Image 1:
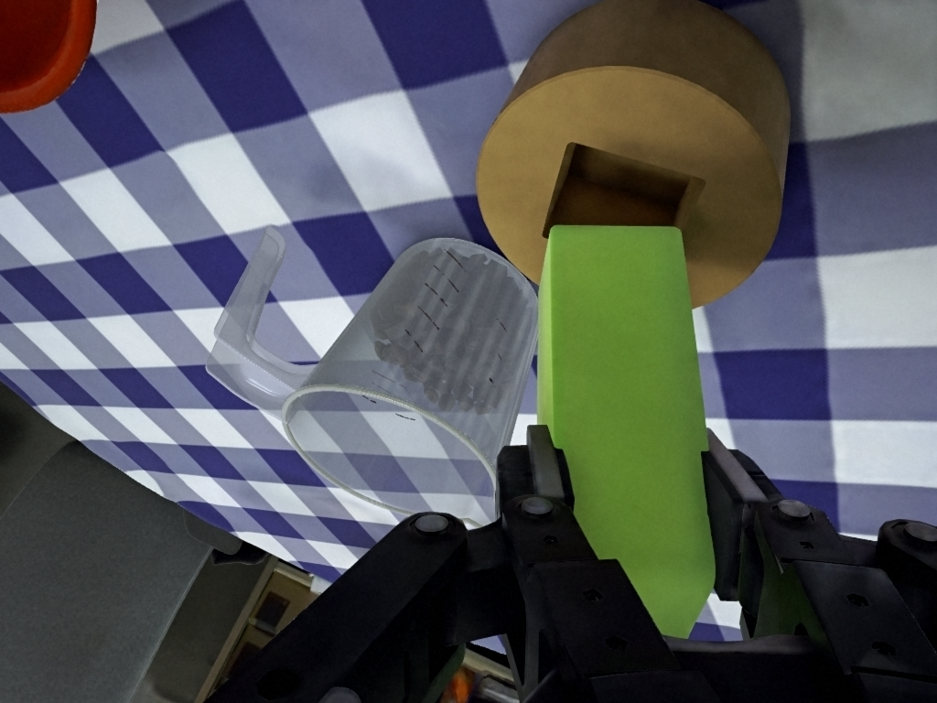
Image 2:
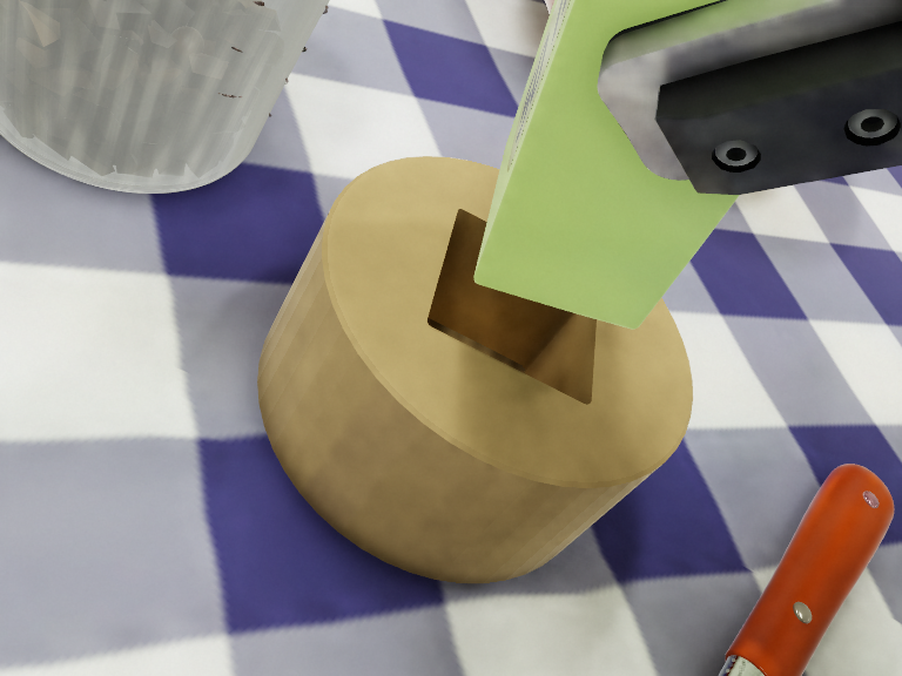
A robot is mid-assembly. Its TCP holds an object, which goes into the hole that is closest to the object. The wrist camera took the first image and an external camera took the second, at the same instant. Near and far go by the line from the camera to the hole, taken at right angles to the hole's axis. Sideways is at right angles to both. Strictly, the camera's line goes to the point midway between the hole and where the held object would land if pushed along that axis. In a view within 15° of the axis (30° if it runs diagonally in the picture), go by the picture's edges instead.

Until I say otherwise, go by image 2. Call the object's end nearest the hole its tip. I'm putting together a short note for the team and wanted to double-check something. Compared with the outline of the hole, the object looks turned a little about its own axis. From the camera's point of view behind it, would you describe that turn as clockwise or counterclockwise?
Counterclockwise
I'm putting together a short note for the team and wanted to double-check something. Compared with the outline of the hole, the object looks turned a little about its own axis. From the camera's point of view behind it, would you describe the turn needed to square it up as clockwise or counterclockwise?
Clockwise
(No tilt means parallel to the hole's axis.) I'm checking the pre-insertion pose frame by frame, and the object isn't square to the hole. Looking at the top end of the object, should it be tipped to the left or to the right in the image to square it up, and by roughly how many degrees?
To the right, about 6°
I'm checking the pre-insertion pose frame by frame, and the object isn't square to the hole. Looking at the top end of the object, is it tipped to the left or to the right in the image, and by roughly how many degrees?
To the left, about 6°
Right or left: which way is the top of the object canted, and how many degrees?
Left, 6 degrees
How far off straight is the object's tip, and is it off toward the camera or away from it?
22°, away from the camera
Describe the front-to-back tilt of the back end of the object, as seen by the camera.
Leaning toward the camera
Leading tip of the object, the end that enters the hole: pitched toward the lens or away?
Away
